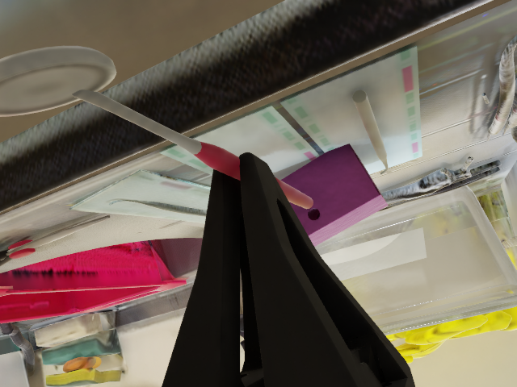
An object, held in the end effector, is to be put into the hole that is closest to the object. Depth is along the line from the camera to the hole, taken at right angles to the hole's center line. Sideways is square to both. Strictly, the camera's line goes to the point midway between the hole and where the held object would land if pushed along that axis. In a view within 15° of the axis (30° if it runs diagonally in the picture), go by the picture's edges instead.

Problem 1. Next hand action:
Shift the object 4 mm toward the bottom of the picture and 4 mm further from the camera. Then push it straight in.
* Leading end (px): (307, 203)
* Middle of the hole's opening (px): (313, 214)
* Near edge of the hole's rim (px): (319, 216)
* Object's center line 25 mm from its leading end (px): (290, 194)
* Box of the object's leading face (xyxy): [302, 197, 313, 209]
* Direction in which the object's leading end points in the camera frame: [0.38, 0.15, 0.91]
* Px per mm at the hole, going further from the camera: 1.9
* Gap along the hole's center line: 32 mm
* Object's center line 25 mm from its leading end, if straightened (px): (291, 194)
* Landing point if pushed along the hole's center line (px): (324, 211)
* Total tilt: 1°
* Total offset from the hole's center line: 6 mm
